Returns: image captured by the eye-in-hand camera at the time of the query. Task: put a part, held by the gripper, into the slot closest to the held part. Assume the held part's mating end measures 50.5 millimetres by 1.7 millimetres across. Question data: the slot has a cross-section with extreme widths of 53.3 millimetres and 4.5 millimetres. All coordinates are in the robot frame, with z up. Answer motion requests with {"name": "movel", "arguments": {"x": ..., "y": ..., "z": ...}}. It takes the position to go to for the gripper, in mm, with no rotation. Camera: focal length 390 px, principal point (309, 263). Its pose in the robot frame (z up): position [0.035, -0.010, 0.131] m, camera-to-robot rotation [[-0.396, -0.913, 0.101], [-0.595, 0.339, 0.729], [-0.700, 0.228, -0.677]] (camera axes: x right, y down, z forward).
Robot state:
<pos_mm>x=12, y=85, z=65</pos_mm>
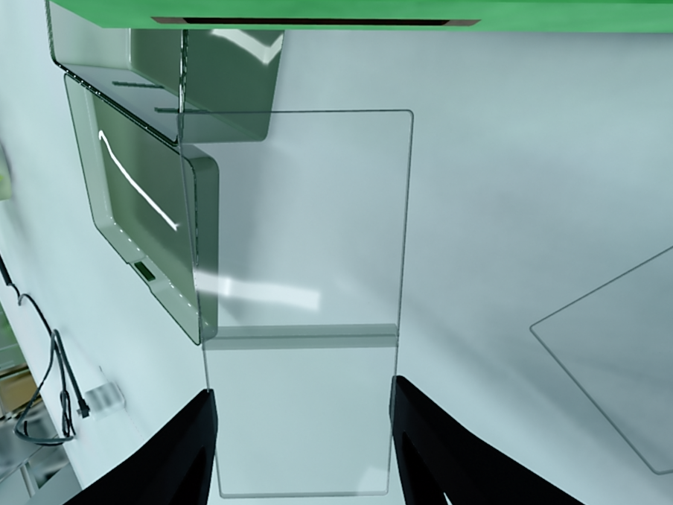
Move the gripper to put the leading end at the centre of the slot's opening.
{"name": "movel", "arguments": {"x": 25, "y": 74, "z": 60}}
